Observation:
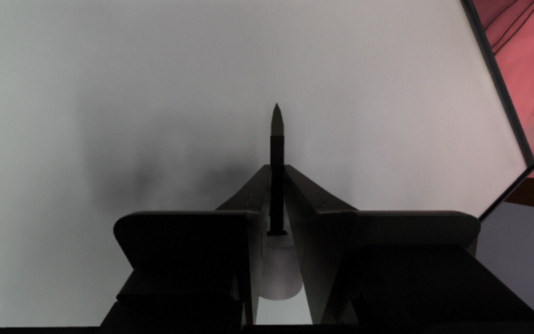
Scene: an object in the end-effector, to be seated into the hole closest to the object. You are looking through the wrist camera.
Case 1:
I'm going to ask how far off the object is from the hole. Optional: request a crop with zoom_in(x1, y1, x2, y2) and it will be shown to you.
zoom_in(240, 170, 340, 270)
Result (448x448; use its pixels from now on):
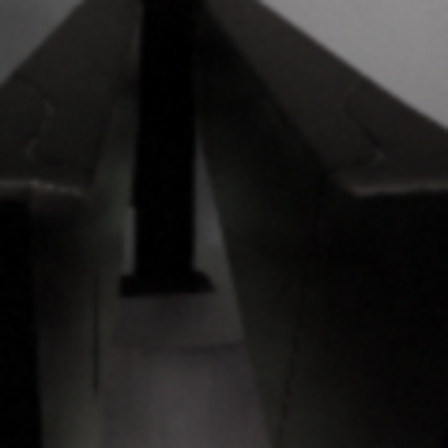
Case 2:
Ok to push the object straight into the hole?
No. Twist the object 18 deg anticlockwise, as seen from its rear end. Then push it straight in.
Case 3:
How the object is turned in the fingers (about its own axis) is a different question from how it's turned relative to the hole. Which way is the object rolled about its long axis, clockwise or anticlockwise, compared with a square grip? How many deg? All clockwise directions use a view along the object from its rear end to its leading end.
Can't tell exactly from this view: somewhere between 19 deg clockwise and 11 deg anticlockwise. A closer look or another angle would help.
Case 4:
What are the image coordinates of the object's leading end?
(163, 278)
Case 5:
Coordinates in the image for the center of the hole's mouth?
(162, 283)
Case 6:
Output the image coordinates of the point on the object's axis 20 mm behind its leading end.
(165, 137)
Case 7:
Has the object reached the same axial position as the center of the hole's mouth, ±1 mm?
Yes
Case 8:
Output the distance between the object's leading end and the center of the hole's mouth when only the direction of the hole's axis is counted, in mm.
1
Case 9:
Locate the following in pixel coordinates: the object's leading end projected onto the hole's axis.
(163, 277)
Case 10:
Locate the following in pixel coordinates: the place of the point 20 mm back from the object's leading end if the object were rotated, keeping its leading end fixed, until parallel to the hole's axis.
(168, 137)
